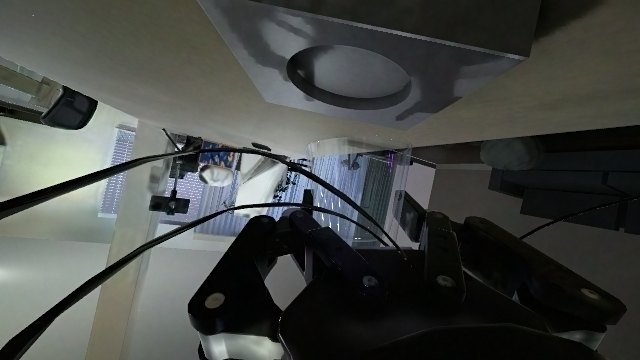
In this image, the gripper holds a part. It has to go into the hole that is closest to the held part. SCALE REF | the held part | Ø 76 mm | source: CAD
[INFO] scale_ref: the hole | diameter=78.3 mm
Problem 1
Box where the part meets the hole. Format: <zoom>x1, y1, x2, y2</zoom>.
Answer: <zoom>220, 0, 550, 330</zoom>
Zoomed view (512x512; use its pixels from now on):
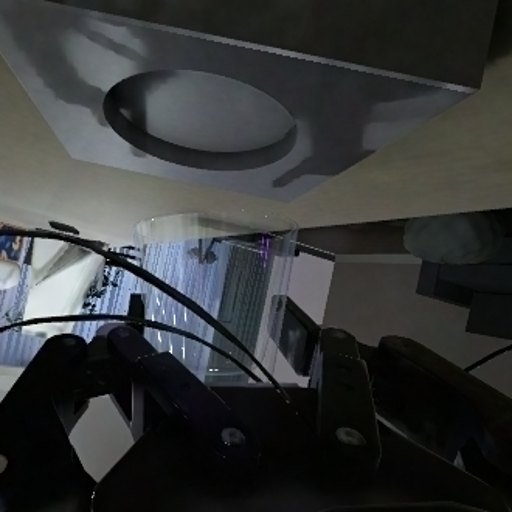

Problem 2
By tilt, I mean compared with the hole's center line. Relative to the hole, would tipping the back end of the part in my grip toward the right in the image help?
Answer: No

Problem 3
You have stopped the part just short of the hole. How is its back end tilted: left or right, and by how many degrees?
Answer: Right, 11°

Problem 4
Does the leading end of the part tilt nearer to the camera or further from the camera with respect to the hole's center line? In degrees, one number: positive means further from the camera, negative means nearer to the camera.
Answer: 3

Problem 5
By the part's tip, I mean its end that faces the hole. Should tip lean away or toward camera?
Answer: toward

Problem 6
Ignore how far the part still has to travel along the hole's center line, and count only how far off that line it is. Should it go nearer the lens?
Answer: Yes
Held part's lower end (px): (211, 231)
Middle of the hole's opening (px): (196, 133)
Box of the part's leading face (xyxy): [132, 208, 298, 245]
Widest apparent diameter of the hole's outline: 197 px
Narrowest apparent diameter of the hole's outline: 96 px
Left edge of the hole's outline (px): (105, 118)
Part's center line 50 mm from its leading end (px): (210, 336)
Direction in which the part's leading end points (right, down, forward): [0.02, -1.00, 0.07]
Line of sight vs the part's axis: 77°
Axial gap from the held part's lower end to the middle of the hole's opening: 34.3 mm
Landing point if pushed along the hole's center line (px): (226, 161)
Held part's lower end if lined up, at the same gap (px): (179, 214)
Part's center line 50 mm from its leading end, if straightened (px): (190, 333)
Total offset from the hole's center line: 27.6 mm
